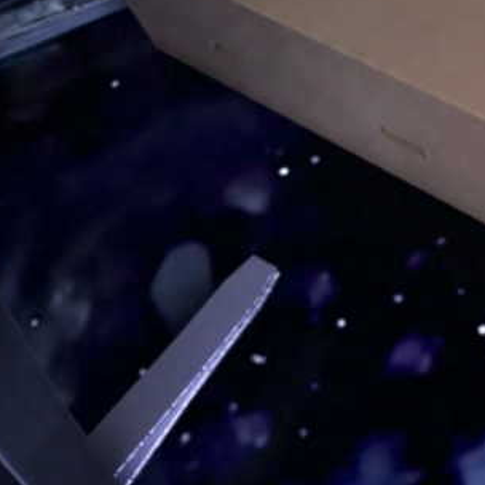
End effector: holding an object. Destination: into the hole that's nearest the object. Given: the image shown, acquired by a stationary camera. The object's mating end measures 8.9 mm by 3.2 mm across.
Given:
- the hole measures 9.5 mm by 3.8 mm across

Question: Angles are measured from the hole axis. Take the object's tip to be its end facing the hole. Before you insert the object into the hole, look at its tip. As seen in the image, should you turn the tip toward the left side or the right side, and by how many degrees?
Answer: The left side, 2 degrees

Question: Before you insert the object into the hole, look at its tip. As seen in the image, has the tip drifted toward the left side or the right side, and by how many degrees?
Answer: The right side, 2 degrees

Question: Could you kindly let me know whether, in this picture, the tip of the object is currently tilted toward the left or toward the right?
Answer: The tip is tilted toward the right.

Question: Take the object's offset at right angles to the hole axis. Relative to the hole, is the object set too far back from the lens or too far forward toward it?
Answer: Too far back from the lens, 5.3 mm.

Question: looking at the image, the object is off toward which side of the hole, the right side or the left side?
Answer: the left side

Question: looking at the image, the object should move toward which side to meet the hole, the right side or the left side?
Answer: the right side

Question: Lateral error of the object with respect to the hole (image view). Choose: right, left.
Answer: Left

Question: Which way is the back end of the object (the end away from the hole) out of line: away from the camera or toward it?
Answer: Toward it

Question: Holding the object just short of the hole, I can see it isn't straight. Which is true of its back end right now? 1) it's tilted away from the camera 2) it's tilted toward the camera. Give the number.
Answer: 2
